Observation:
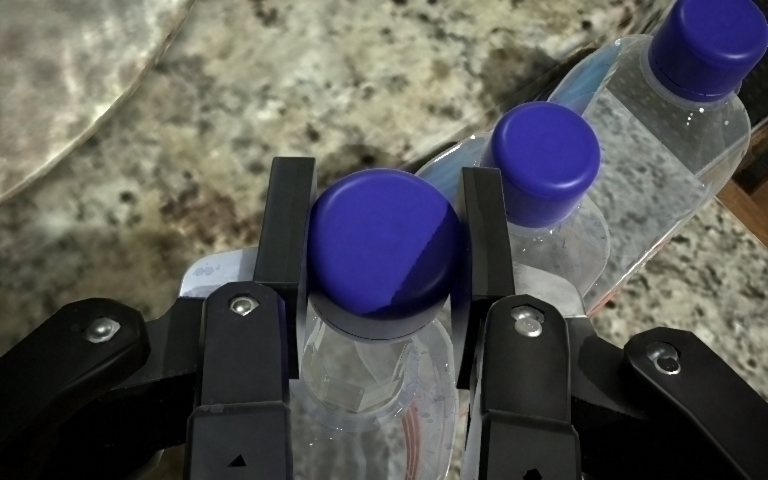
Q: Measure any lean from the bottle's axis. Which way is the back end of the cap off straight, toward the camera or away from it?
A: Toward the camera, by 3°.

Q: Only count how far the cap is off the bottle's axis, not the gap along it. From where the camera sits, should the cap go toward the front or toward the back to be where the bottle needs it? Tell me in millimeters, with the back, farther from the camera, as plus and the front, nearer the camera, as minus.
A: -6 mm

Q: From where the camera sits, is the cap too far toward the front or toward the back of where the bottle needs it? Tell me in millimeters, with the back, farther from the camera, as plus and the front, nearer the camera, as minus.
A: +6 mm
